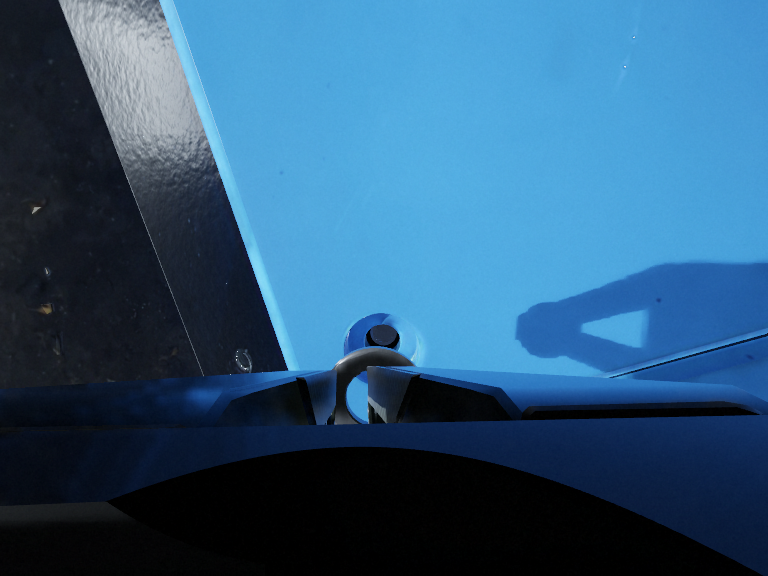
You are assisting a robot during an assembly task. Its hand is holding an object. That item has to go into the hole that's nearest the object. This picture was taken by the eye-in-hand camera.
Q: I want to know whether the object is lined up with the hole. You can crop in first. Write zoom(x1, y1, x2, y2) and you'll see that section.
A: zoom(240, 190, 540, 490)
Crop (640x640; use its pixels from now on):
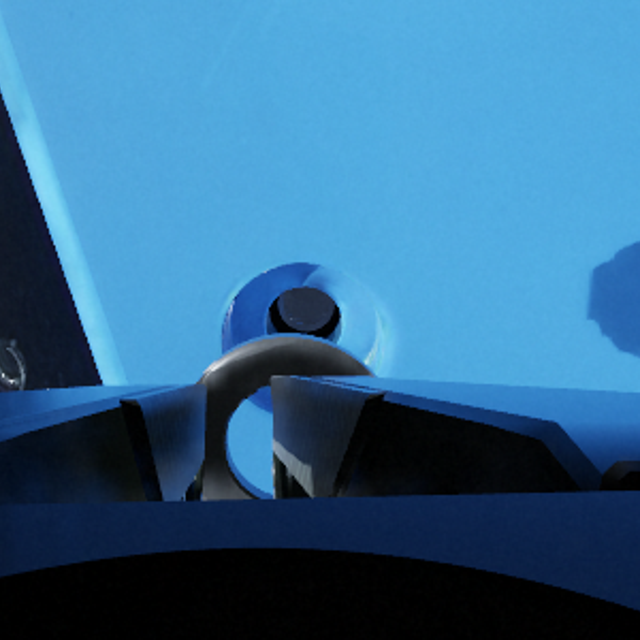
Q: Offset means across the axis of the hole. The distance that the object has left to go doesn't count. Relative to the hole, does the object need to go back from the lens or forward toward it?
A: Back from the lens, 12 mm.
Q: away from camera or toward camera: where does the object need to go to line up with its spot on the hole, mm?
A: away from camera, 12 mm
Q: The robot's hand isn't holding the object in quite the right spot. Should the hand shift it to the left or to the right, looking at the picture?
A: It should shift it to the right.
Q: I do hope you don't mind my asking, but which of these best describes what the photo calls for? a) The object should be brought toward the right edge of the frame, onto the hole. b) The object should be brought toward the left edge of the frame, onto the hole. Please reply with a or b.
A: a
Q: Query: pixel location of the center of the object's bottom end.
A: [289, 437]
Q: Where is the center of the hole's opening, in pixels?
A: [302, 342]
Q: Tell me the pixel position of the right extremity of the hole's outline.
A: [383, 348]
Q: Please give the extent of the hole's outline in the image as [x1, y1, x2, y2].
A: [222, 263, 383, 419]
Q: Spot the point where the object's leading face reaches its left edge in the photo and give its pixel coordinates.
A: [182, 428]
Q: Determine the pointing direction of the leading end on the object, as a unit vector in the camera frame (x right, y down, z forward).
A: [0.03, -0.13, 0.99]
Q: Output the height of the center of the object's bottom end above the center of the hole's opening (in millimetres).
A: 77 mm
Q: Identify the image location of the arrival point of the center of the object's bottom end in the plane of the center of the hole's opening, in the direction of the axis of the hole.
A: [302, 296]
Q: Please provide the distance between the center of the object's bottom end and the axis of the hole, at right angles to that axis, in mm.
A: 12 mm
